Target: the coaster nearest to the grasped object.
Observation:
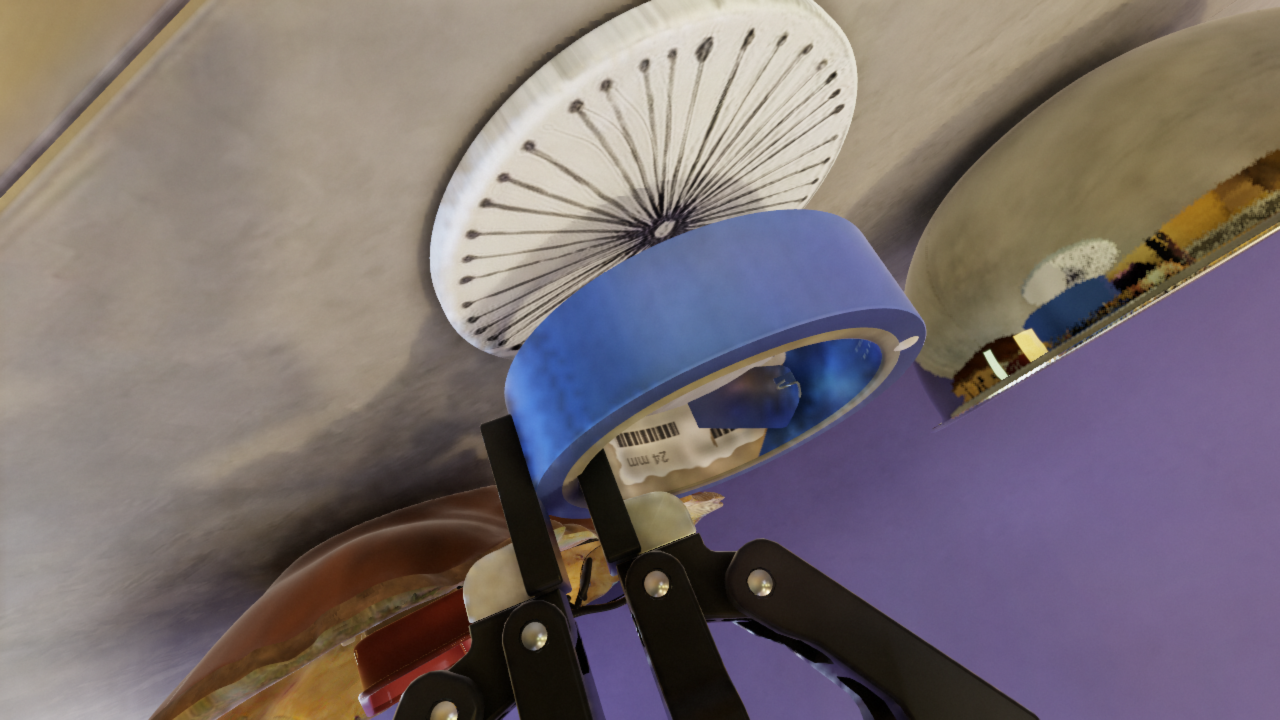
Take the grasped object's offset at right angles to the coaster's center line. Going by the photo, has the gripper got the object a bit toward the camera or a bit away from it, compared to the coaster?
A bit away from the camera, 19.0 mm.
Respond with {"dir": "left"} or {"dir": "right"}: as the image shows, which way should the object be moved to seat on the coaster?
{"dir": "right"}
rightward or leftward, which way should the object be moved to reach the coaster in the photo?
rightward
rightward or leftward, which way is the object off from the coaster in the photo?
leftward
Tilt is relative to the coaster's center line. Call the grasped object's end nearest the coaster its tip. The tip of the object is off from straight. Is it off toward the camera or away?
away
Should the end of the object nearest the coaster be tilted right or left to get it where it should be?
left
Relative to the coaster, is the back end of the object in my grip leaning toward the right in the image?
No
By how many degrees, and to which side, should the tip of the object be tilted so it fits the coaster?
6° to the left
